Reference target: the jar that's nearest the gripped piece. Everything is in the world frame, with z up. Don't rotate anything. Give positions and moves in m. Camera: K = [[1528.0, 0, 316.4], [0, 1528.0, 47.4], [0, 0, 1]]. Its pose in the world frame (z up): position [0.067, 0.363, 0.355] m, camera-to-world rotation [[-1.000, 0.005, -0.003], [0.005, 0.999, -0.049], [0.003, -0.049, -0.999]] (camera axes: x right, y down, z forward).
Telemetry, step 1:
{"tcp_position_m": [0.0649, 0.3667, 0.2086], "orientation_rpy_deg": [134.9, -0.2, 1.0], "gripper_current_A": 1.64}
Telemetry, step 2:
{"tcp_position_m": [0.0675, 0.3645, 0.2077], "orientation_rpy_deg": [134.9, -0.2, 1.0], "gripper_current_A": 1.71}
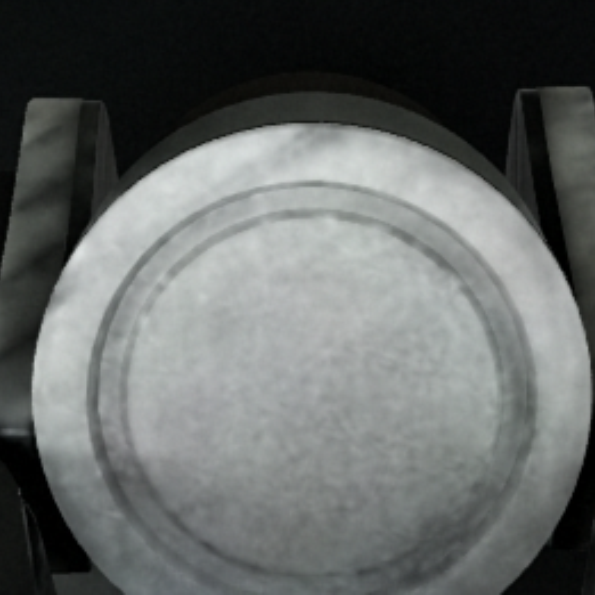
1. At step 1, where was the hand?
[0.0649, 0.3667, 0.2086]
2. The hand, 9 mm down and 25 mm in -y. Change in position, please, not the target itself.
[0.0000, -0.0250, -0.0090]
